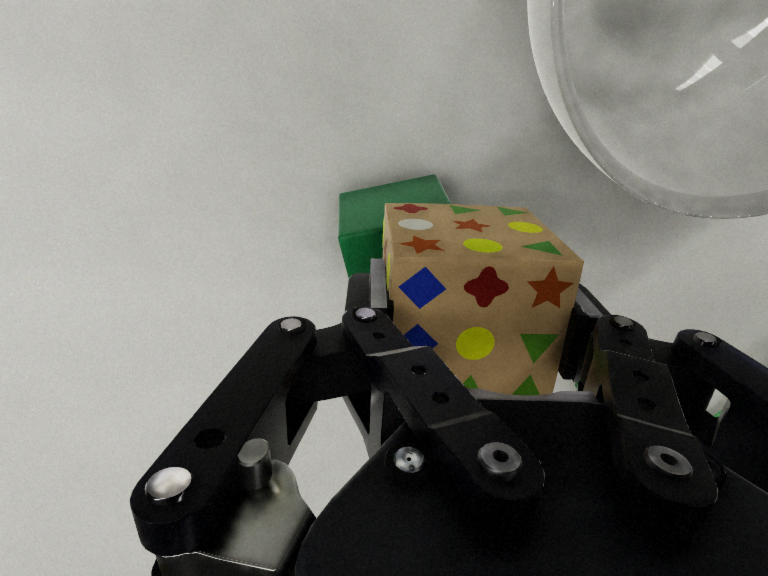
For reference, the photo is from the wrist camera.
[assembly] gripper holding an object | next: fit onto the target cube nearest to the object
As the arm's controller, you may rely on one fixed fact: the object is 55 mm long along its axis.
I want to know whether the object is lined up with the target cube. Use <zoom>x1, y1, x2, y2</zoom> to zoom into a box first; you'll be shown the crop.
<zoom>260, 40, 640, 420</zoom>
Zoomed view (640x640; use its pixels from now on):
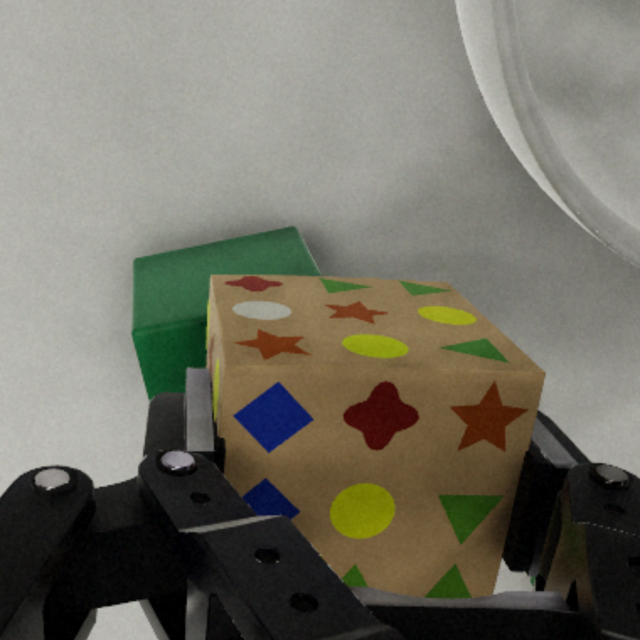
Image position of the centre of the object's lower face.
(318, 384)
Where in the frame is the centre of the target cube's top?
(247, 398)
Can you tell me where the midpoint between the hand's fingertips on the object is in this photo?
(331, 413)
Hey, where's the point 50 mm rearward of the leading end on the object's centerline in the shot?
(359, 495)
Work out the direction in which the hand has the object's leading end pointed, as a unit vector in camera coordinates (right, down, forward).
[-0.02, -0.44, 0.90]
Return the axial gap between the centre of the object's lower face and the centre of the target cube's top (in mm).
10 mm
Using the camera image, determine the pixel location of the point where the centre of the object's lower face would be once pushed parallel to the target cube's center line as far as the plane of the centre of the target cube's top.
(310, 364)
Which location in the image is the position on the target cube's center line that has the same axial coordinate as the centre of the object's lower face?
(251, 419)
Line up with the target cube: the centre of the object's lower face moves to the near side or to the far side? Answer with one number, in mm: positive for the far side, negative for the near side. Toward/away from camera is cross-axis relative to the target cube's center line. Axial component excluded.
4
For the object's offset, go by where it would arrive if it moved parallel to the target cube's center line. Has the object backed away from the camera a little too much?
No
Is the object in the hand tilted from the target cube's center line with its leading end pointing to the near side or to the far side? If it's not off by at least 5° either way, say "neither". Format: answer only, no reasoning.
far side
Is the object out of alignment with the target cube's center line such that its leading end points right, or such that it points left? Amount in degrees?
right, 1°
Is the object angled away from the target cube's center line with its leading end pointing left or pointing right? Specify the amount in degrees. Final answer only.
right, 1°
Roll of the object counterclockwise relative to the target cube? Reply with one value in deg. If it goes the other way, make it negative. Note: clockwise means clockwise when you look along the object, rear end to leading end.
-13
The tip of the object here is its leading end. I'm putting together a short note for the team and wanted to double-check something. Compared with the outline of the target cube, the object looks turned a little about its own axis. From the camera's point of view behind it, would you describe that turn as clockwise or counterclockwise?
Clockwise
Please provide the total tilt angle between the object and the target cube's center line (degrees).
7°
